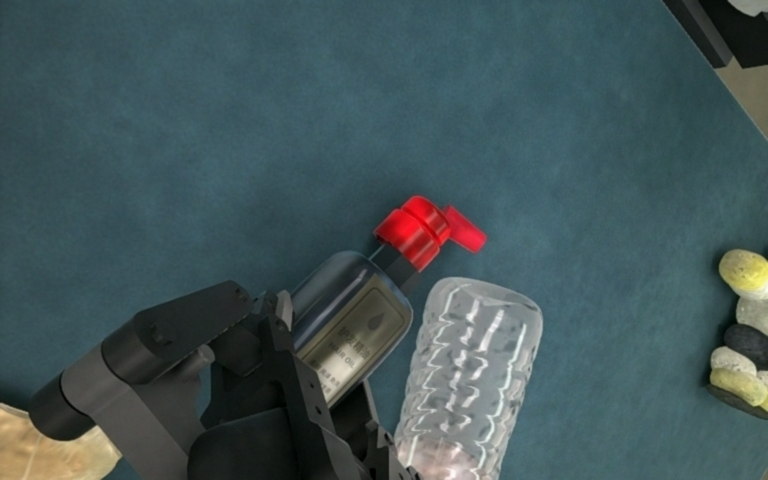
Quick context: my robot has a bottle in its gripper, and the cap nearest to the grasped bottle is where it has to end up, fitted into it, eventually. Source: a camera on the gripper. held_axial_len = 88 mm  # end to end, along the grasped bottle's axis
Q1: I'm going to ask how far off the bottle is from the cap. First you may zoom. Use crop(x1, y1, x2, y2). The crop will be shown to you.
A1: crop(280, 170, 510, 400)
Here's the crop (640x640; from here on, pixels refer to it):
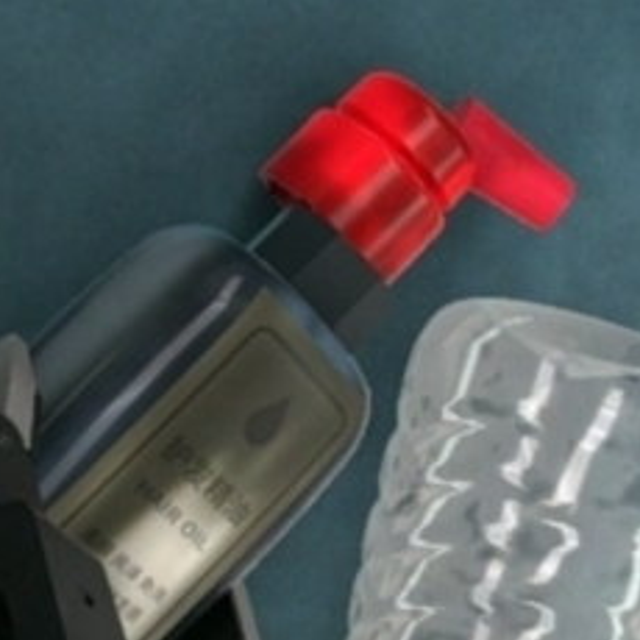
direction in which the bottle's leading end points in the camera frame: [0.70, -0.69, 0.20]
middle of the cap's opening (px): (320,231)
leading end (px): (342,255)
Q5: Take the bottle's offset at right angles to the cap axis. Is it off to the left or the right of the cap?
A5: right
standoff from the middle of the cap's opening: 1.9 mm
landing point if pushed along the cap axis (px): (350,247)
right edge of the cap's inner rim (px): (375,284)
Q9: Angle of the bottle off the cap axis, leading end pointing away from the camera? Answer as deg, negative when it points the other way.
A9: 4.0
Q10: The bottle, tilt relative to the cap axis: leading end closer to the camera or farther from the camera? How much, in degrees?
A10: farther, 4.0 deg
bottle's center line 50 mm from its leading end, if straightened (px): (134,470)
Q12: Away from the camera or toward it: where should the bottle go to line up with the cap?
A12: Away from it
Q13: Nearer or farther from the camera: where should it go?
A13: farther
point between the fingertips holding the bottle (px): (83,509)
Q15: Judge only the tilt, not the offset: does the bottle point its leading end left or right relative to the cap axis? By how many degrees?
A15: right, 0.7 deg
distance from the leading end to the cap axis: 13.5 mm
